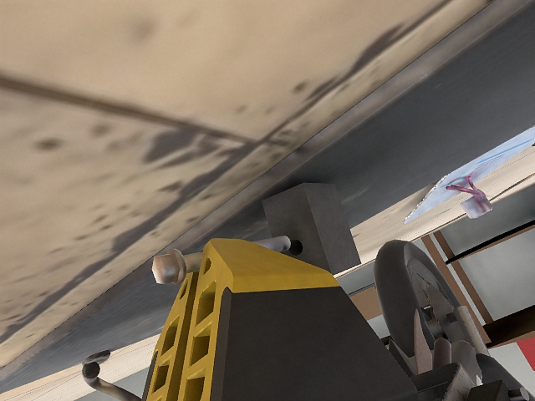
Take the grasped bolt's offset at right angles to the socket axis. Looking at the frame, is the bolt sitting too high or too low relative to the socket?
Too high
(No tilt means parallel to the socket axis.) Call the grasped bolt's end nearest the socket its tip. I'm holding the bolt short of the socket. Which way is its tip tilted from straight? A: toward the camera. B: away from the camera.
A
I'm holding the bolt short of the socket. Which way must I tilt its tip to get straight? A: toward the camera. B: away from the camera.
B
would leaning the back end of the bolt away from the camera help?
no
